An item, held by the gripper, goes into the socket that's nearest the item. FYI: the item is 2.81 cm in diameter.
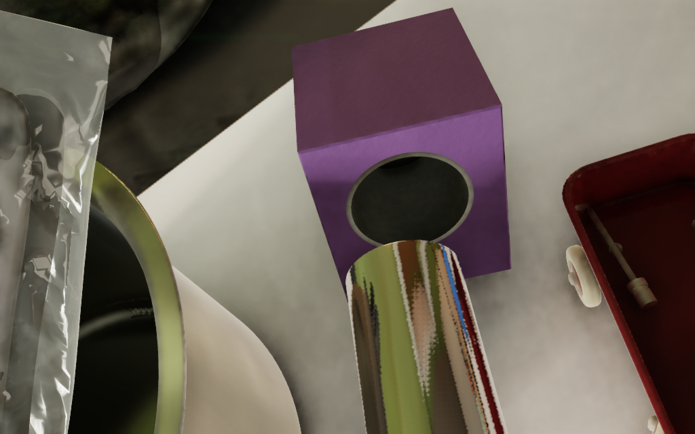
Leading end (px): [402, 274]
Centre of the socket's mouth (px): [410, 204]
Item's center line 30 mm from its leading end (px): [426, 389]
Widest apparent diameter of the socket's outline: 119 px
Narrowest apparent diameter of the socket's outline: 88 px
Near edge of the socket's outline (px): [400, 158]
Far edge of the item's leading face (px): [410, 304]
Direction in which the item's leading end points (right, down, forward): [-0.11, -0.76, 0.64]
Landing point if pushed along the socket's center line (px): [388, 209]
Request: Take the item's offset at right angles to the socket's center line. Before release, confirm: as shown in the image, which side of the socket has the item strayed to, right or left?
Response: Left
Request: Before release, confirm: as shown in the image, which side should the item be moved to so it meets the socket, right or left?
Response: Right
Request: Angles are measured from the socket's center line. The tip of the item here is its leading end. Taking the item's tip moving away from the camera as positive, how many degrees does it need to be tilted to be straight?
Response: 7.8°
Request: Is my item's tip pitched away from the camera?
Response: No.
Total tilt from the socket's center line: 7.8 degrees
